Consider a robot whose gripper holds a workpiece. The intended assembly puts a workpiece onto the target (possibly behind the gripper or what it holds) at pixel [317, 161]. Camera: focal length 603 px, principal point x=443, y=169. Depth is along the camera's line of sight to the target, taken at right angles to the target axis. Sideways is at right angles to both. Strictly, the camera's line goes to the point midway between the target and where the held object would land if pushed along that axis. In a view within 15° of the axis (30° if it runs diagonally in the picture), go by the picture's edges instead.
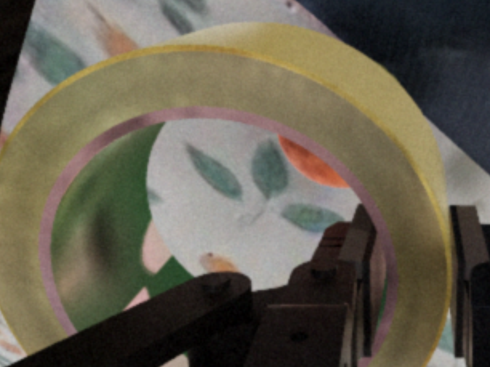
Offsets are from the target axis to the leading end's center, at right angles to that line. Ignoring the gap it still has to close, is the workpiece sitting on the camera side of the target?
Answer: Yes
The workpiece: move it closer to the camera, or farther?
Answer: Farther
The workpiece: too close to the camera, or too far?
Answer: Too close
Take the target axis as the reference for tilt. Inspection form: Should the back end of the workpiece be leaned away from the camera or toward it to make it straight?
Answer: The back end should be leaned 26° away from the camera.
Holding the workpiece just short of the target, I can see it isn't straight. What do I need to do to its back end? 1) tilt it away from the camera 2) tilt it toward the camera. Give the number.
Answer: 1
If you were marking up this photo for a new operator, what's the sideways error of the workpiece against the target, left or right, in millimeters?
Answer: Left, 4.5 mm
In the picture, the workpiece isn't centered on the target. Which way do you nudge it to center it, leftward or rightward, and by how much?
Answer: Rightward, 4.5 mm
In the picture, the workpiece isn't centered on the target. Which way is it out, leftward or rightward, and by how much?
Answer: Leftward, 4.5 mm
